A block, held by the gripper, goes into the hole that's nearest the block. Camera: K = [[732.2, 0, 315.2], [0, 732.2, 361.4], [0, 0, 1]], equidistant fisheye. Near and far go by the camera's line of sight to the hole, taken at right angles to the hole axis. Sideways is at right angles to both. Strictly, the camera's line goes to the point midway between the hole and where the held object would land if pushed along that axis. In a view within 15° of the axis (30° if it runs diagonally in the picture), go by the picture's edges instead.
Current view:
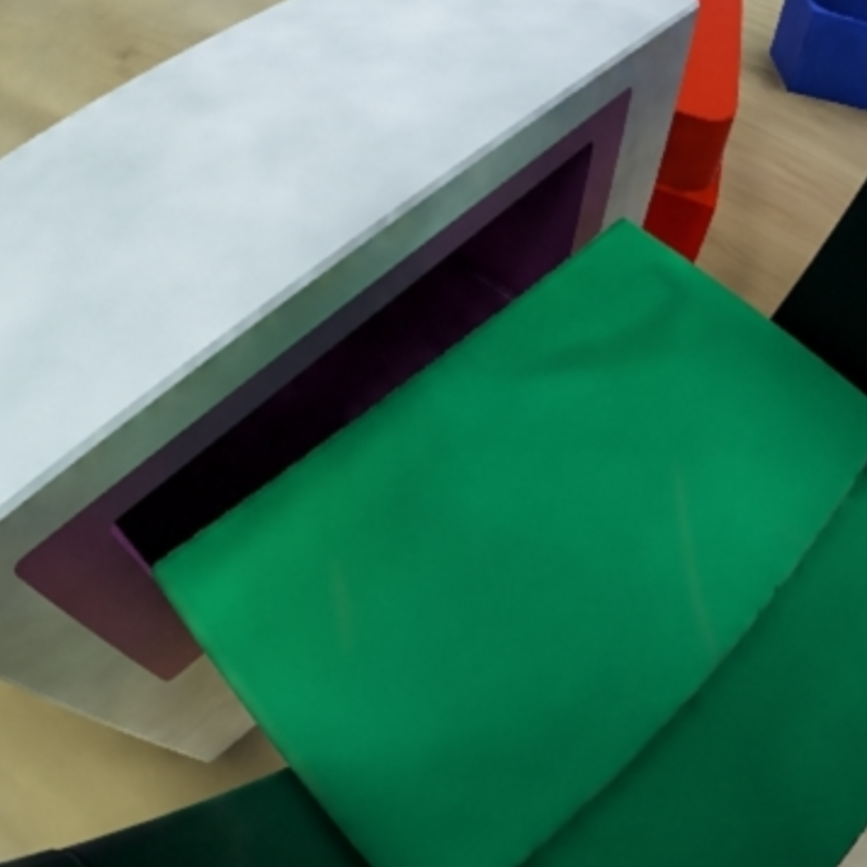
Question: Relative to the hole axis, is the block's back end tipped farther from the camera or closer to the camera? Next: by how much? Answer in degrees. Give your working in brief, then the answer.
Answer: Leading end at [426, 447]
50 mm back along its center line: [755, 768]
If it were straight, that would be at [772, 738]
The difference has a component of 8.6 px closer to the camera
At about 2.74 px/mm, that's 8.6 / 2.74 = 3.1 mm
Its back end leans asin(3.1 / 50) = 4° that way, so its leading end points farther from the camera
=> closer, 4°
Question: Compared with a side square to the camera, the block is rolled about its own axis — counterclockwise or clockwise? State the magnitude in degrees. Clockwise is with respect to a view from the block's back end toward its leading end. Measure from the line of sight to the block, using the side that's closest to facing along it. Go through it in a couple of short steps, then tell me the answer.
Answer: Across its leading end, its midline runs from [196, 620] to [603, 302]
Square to the camera, that would run from [235, 636] to [608, 249]
So it's rolled about 20° clockwise
=> clockwise, 20°
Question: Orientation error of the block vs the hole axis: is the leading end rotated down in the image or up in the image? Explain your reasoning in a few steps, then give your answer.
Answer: Leading end at [426, 447]
50 mm back along its center line: [755, 768]
If it were straight, that would be at [772, 738]
The difference has a component of 32.3 px down in the image
At about 10.17 px/mm, that's 32.3 / 10.17 = 3.2 mm
Its back end leans asin(3.2 / 50) = 4° that way, so its leading end points up in the image
=> up
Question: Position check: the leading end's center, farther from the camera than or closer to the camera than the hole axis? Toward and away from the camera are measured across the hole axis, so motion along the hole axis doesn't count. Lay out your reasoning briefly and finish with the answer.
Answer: Leading end at [426, 447], hole at [401, 395]
Gap along the axis ≈ 5.3 mm
Pushed straight in, it lands at [393, 419]
Its miss has a component of 9.0 px farther from the camera
Scale that way ≈ 3.3 px/mm
Offset = 9.0 / 3.3 = 2.7 mm
=> farther
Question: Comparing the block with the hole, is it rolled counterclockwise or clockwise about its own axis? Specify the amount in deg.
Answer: counterclockwise, 1°
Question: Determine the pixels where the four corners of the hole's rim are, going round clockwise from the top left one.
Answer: [106, 526], [594, 138], [554, 323], [207, 636]
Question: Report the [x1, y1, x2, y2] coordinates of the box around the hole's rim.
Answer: [106, 138, 594, 636]
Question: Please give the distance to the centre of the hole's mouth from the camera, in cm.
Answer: 8.2 cm
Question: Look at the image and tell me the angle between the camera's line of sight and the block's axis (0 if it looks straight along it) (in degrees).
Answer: 68°
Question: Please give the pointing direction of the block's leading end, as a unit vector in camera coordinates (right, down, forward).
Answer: [-0.60, -0.59, 0.54]
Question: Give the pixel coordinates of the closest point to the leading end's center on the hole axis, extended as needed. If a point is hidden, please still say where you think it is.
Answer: [436, 423]
